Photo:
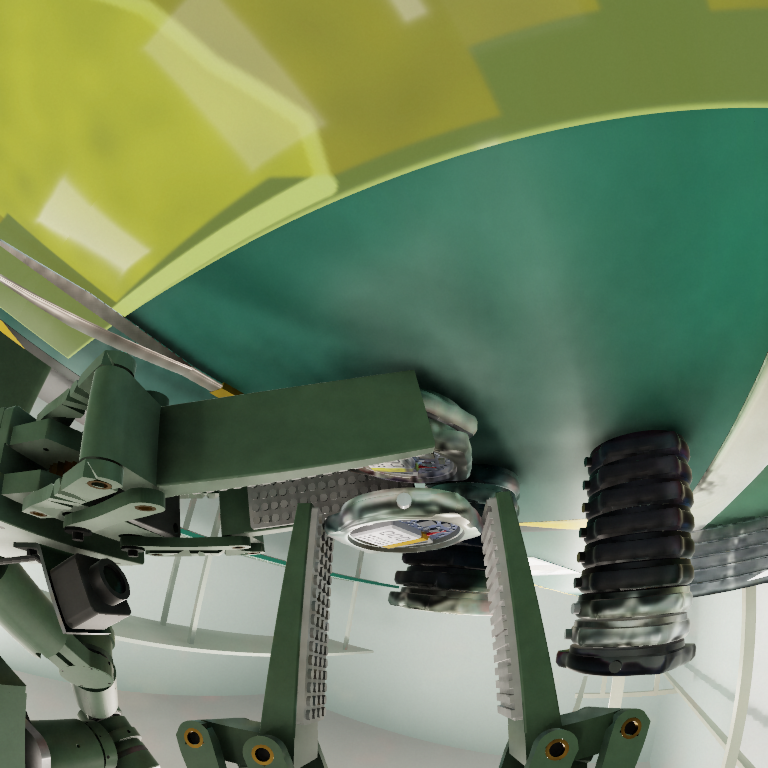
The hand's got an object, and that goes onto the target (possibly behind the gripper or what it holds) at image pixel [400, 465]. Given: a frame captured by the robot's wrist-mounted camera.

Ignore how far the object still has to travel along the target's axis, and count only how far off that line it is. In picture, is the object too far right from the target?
Yes

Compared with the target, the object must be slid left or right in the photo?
Left

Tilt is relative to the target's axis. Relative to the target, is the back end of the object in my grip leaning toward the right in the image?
Yes

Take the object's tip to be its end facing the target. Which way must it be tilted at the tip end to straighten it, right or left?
right

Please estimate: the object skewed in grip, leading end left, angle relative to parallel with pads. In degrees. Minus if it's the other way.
0

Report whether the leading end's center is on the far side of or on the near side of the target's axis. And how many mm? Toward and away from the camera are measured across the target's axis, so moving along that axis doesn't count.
4.2 mm to the far side

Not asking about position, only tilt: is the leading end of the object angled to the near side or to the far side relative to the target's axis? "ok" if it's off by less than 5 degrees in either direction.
Far side

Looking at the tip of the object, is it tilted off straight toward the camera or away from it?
Away
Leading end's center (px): x=405, y=511
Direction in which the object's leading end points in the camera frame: [-0.01, -0.78, 0.63]
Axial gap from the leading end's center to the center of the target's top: 14.4 mm
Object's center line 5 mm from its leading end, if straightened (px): x=403, y=525
